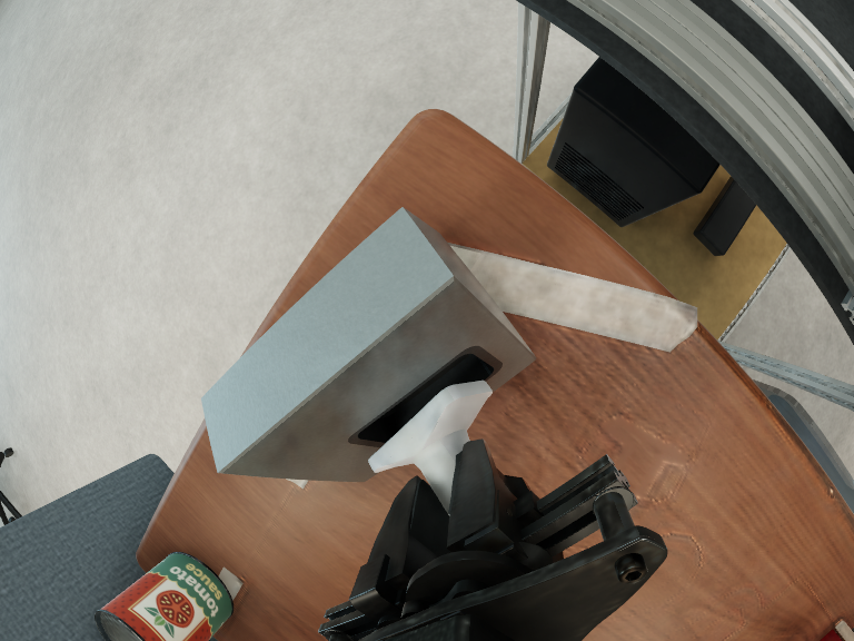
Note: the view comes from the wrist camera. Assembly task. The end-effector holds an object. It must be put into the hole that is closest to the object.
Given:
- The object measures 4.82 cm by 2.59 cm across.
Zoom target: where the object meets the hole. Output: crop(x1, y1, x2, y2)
crop(290, 240, 600, 550)
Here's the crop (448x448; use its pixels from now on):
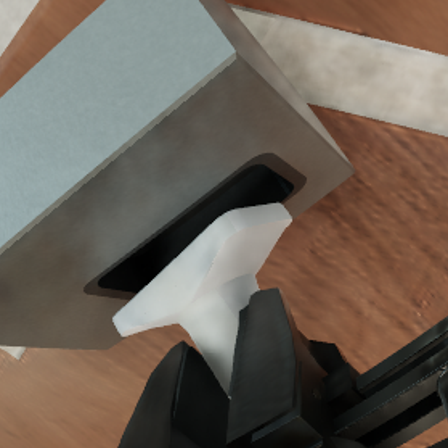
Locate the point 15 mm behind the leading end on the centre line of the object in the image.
(226, 315)
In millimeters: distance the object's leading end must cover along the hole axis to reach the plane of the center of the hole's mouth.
6 mm
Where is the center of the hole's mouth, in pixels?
(198, 236)
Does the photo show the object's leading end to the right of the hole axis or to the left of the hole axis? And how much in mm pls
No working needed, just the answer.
left, 4 mm
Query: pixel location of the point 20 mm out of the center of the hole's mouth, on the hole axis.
(236, 305)
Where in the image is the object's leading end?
(194, 263)
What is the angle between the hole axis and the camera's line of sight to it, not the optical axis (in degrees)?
67°
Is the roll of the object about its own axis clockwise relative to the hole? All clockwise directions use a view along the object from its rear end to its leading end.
no
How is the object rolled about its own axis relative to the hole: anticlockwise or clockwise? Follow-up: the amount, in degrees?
anticlockwise, 17°
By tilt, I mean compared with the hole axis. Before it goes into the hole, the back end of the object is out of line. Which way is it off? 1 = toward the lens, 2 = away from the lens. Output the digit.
2
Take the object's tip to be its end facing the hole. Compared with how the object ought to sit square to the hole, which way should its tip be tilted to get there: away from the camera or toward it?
Away from the camera
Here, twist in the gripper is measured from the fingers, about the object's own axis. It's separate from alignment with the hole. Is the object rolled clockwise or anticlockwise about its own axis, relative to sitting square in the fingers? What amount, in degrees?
anticlockwise, 12°
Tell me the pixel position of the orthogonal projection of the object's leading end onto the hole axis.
(208, 255)
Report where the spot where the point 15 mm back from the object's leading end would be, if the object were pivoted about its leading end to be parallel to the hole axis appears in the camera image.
(222, 315)
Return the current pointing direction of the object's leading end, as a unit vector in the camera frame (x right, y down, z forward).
[-0.51, -0.74, 0.44]
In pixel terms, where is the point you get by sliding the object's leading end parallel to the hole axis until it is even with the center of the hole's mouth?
(184, 245)
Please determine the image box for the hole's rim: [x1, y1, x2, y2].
[89, 159, 299, 295]
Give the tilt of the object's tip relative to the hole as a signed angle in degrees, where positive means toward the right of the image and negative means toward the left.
-3°
